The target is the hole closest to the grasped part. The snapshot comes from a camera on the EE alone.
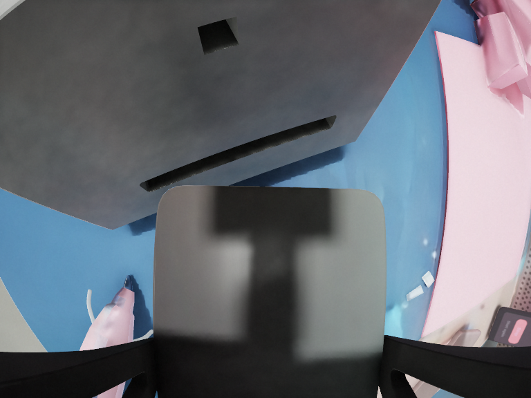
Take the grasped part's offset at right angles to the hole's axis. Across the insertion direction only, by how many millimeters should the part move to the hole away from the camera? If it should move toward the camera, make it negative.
+2.9 mm
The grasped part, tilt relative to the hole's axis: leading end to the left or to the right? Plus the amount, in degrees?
Right, 22°
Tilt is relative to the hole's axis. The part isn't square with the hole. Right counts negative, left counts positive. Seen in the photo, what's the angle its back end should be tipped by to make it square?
-22°
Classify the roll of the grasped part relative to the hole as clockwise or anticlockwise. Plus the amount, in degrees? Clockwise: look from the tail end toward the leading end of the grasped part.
Anticlockwise, 1°
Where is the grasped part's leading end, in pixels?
(272, 188)
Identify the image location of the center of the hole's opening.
(240, 151)
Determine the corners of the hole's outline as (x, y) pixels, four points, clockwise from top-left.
(137, 184), (337, 114), (331, 128), (149, 192)
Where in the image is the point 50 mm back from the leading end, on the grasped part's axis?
(269, 334)
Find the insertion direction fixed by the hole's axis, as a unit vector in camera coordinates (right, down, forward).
[-0.36, -0.90, 0.25]
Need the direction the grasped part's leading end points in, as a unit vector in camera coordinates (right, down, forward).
[0.02, -0.97, 0.22]
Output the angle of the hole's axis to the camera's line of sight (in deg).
64°
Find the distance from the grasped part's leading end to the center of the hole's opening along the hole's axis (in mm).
19.1 mm
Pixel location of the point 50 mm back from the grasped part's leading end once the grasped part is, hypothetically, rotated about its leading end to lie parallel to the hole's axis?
(326, 324)
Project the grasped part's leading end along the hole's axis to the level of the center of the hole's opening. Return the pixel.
(253, 143)
